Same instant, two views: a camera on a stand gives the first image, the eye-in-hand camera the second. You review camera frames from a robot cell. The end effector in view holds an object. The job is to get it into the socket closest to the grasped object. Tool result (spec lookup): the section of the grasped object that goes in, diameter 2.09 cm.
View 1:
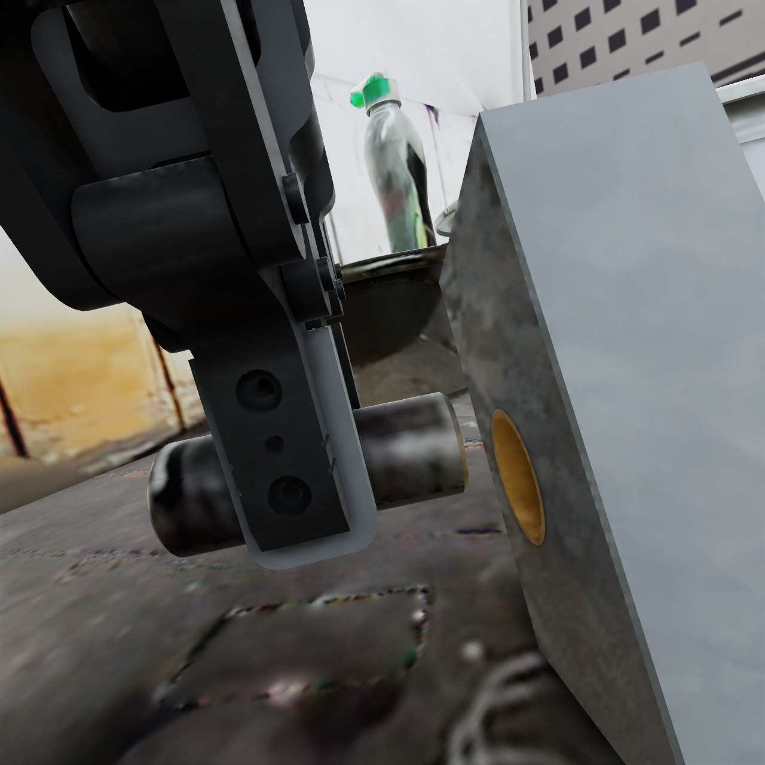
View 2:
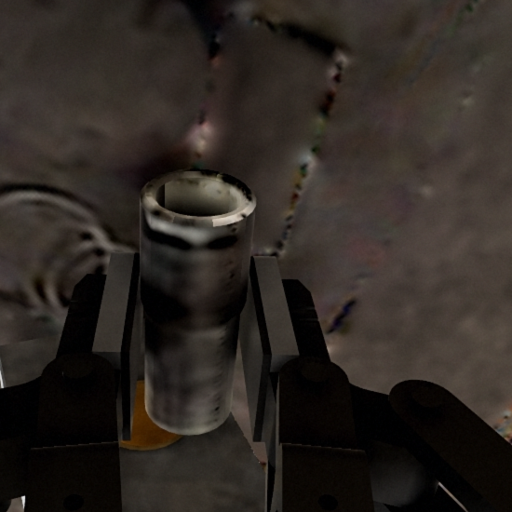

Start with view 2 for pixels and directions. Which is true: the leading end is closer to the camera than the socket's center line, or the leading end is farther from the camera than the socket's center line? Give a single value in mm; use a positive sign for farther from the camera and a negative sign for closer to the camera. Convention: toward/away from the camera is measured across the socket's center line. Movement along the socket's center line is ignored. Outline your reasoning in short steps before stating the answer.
View 2: leading end at x=188, y=405, socket at x=144, y=413
View 1: leading end at x=455, y=440, socket at x=514, y=474
Let g be the gap along the axis, d the offset away from view 2's camera, and s the offset to the right in view 2
s ≈ 10.7 mm
In view 2 it looks 1.4 mm out along the axis: 0.71 g + 0.7 d - 0.03 s = 1.4
In view 1 it looks -9.3 mm across the axis (down is positive): 0.91 d - 0.41 s = -9.3
Solving: g = 7.7 mm, d = -5.4 mm
So: -5.4
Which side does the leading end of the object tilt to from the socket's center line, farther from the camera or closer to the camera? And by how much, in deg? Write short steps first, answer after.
If it were straight, the object would be seen about 46° from end-on
It's seen about 45° from end-on
Its back end leans 46 - 45 = 1° closer to the camera, so its leading end points farther from the camera
So: farther, 1 deg
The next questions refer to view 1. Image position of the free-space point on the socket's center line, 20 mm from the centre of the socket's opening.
x=408, y=500
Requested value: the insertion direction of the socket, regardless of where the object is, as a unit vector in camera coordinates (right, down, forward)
[0.97, -0.23, 0.01]
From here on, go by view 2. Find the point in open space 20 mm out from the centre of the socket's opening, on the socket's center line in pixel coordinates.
x=144, y=352
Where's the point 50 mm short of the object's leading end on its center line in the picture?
x=196, y=229
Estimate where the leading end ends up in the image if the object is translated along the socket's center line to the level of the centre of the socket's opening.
x=187, y=428
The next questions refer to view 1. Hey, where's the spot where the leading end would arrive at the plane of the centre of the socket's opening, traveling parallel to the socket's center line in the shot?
x=492, y=431
